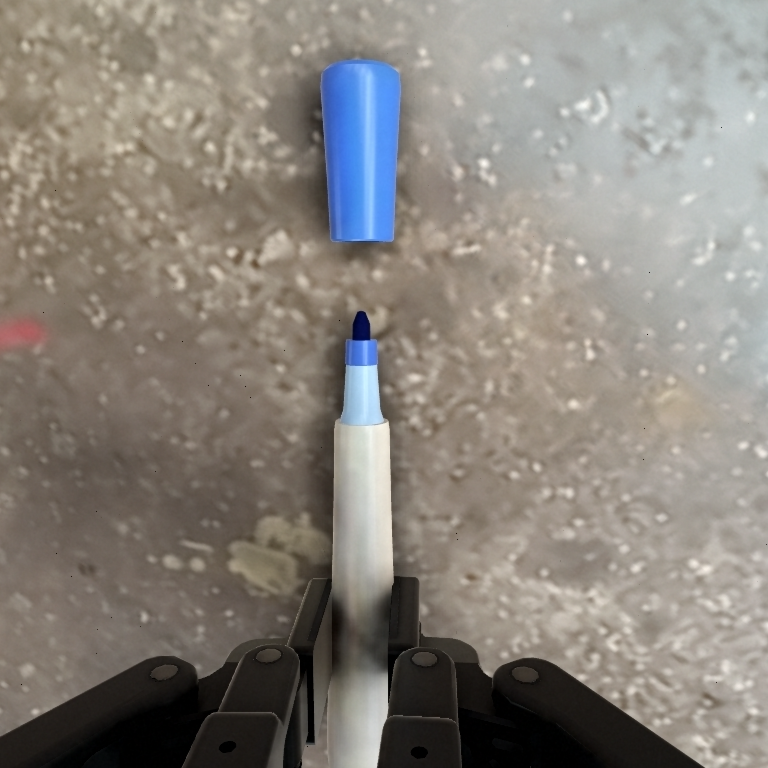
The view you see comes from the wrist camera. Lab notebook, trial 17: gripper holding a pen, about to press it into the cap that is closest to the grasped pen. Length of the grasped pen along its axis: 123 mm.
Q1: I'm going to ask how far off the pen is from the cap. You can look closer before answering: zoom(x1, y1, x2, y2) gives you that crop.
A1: zoom(280, 200, 530, 450)
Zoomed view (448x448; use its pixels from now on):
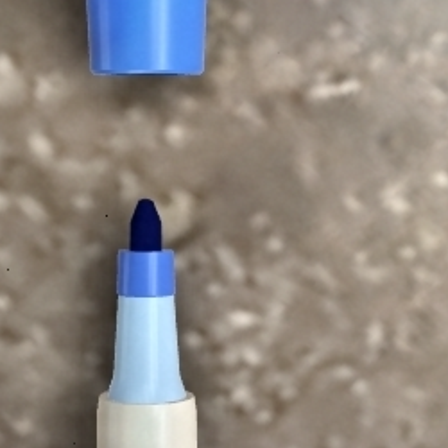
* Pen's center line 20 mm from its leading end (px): (146, 343)
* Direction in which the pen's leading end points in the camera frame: [0.00, -0.99, -0.13]
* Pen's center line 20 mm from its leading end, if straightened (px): (146, 341)
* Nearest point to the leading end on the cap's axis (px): (148, 199)
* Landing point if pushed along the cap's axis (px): (144, 74)
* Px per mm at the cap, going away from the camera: 0.1
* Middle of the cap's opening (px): (147, 74)
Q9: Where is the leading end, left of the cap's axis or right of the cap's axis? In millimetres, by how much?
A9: 0.4 mm left
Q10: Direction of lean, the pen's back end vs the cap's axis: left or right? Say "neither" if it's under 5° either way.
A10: neither
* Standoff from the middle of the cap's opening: 16.3 mm
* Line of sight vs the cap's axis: 89°
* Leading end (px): (145, 198)
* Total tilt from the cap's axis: 5°
